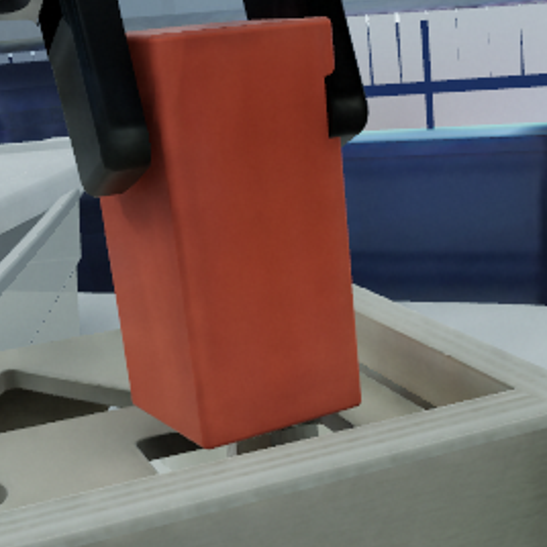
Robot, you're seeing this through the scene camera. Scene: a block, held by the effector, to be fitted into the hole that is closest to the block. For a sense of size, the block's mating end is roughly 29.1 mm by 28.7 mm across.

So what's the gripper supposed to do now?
Twist the block 9 degrees clockwise, as seen from its back end. Shift the block 3.8 mm to the near side. Then slide it straight in.
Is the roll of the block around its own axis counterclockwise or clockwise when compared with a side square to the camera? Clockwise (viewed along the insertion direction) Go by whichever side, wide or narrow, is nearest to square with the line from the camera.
Counterclockwise
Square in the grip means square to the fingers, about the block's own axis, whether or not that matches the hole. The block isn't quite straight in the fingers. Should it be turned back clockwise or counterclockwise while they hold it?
It should be turned back clockwise, 7 degrees.
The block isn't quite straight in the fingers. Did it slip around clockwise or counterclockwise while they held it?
It slipped around counterclockwise, 7 degrees.
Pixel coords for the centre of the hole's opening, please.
[260, 449]
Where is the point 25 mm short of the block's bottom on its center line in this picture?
[227, 259]
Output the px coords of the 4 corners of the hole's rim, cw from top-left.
[132, 441], [316, 399], [401, 458], [189, 511]
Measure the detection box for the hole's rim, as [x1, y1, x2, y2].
[132, 399, 401, 511]
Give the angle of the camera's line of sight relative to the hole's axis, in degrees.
69
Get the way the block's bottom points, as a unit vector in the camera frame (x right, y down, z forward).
[0.08, 0.93, 0.36]
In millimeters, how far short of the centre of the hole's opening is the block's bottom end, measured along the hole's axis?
6.5 mm
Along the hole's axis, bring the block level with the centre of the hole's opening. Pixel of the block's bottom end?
[249, 442]
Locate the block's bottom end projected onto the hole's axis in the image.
[255, 412]
